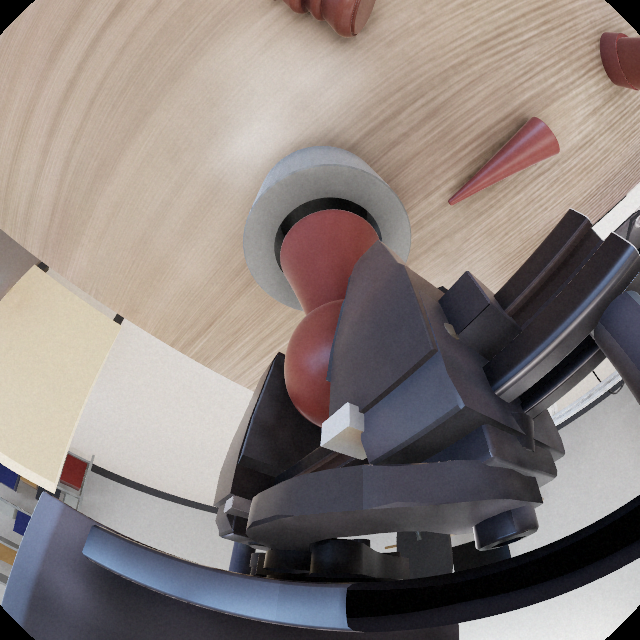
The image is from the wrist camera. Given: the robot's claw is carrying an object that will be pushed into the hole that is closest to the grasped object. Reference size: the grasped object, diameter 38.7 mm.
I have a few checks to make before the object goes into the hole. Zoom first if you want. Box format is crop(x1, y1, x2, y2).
crop(210, 150, 390, 330)
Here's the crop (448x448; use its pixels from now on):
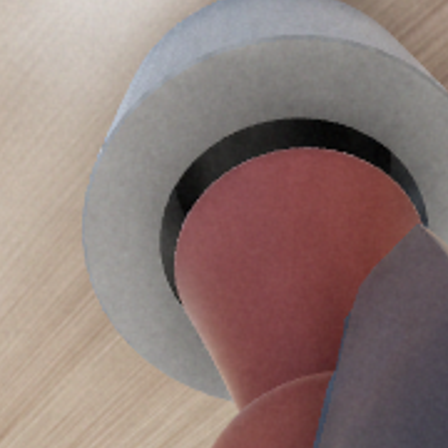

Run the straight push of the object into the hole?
Yes. It's lined up and straight, so slide it straight in.
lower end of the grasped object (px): [300, 259]
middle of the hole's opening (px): [295, 246]
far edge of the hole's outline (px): [314, 353]
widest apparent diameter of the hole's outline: 269 px
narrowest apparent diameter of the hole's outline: 235 px
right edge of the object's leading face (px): [421, 239]
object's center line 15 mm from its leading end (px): [312, 312]
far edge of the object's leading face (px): [317, 355]
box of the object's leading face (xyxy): [176, 144, 421, 358]
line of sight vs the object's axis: 30°

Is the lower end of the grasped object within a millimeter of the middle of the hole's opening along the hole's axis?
no
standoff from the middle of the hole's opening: 4 mm
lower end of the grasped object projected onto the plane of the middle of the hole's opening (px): [298, 247]
